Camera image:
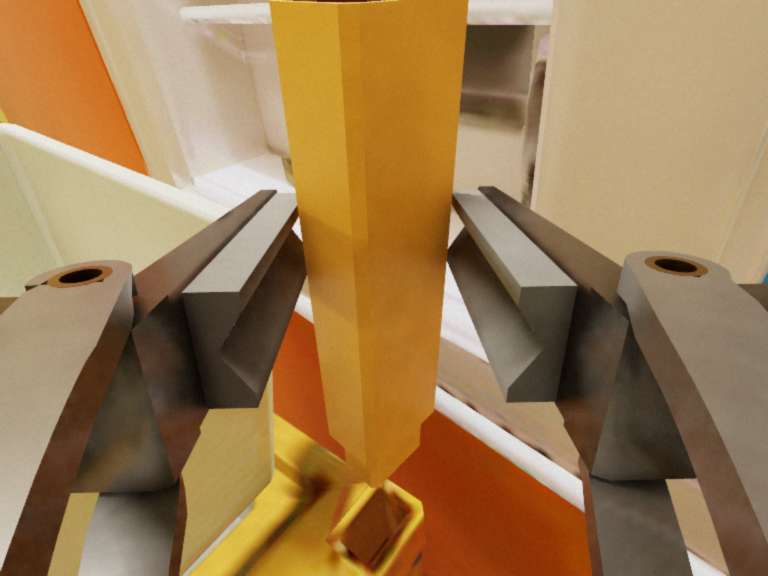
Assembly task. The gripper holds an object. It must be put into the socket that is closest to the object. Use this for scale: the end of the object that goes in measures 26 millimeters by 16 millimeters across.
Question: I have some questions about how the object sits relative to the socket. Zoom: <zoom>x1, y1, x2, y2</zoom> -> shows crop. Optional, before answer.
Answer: <zoom>250, 146, 680, 576</zoom>
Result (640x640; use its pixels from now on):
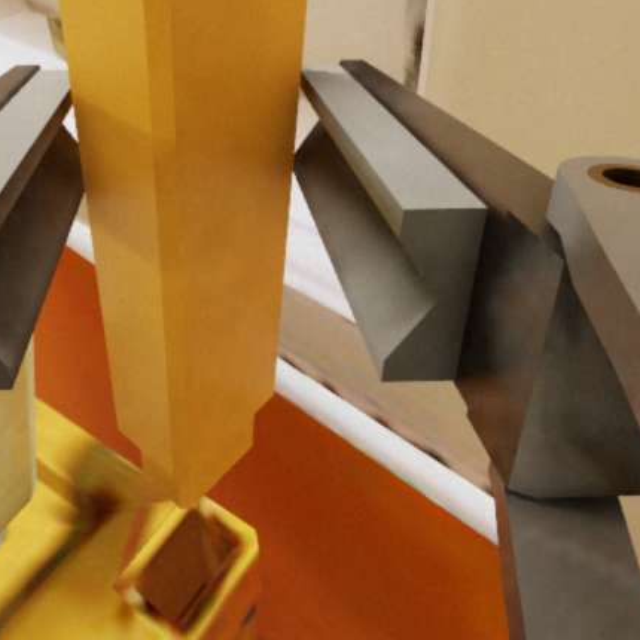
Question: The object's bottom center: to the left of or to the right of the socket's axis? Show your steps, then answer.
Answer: Bottom at [198, 455], socket at [185, 561]
Gap along the axis ≈ 33.9 mm
Pushed straight in, it lands at [209, 528]
Its miss has a component of 29.7 px to the right
Scale that way ≈ 3.66 px/mm
Offset = 29.7 / 3.66 = 8.1 mm
Answer: right
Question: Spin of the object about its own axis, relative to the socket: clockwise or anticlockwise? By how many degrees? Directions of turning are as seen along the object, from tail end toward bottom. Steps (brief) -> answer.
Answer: Across its bottom, its midline runs from [176, 437] to [222, 475]
Matched to the socket, that would run from [174, 439] to [224, 473]
So it's rolled about 5° clockwise
Answer: 5 degrees clockwise
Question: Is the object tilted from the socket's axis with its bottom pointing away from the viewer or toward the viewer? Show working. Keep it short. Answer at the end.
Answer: If it were straight, the object would be seen about 35° from end-on
It's seen about 34° from end-on
Its tail end leans 35 - 34 = 1° toward the viewer, so its bottom points away from the viewer
Answer: away
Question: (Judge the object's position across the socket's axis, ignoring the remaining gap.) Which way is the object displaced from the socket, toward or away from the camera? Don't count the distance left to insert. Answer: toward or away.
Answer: away
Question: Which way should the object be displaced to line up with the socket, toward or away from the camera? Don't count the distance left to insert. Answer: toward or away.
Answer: toward
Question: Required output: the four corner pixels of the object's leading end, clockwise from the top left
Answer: [138, 470], [210, 406], [256, 441], [185, 513]
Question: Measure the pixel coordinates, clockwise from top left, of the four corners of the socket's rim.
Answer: [191, 504], [240, 538], [178, 627], [127, 584]
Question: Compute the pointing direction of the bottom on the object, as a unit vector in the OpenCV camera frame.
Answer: [0.01, 0.81, 0.59]
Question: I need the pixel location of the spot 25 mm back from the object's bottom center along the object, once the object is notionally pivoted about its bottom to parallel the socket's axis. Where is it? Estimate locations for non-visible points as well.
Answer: [189, 390]
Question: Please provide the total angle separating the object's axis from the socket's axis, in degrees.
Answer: 5
